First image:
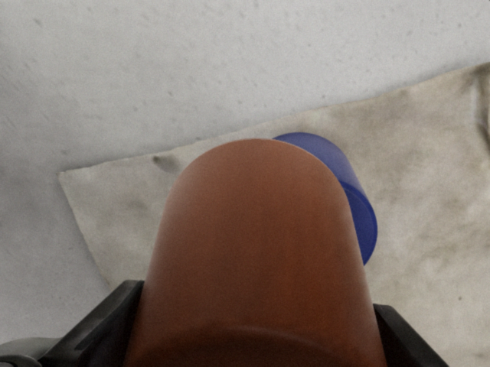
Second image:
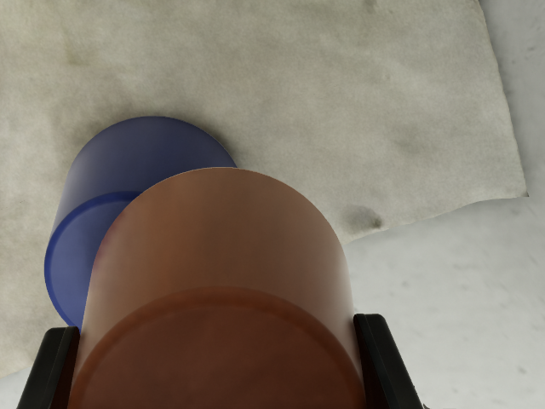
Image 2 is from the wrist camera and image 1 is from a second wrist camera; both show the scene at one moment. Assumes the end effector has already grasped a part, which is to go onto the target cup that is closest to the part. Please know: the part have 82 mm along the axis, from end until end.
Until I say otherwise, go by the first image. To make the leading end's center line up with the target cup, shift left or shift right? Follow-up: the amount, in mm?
Right, 25 mm
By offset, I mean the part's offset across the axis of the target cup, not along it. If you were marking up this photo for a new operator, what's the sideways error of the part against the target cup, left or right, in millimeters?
Left, 25 mm
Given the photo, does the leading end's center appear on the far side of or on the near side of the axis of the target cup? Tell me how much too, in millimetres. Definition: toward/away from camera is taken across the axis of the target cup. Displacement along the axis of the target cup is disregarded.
Near side, 13 mm
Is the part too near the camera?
Yes
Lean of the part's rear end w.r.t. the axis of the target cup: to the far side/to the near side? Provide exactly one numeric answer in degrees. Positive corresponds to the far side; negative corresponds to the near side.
6
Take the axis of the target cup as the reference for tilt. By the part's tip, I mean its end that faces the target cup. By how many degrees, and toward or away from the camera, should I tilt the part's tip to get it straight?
6 degrees, away from the camera.
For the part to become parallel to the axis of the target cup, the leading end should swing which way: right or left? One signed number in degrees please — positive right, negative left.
-1
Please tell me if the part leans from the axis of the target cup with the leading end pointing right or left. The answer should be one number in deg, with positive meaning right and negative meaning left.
1
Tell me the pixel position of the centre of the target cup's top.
x=317, y=237
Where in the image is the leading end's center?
x=256, y=227
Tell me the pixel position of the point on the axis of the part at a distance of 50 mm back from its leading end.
x=254, y=314
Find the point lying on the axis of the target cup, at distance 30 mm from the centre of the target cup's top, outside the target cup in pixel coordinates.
x=333, y=271
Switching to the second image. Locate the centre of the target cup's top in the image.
x=131, y=276
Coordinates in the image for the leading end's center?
x=222, y=293
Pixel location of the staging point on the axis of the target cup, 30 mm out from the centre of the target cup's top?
x=115, y=320
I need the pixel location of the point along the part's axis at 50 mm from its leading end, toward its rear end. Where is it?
x=220, y=361
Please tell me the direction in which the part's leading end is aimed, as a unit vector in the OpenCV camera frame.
[-0.07, -0.17, 0.98]
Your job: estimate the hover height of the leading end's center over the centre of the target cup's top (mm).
6 mm
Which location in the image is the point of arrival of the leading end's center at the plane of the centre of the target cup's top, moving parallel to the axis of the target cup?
x=222, y=285
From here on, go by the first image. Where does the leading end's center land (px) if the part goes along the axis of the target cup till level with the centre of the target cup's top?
x=256, y=222
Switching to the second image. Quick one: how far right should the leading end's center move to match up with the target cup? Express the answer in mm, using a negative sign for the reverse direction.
-28
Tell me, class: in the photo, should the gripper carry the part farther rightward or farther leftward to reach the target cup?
It should carry it farther leftward.
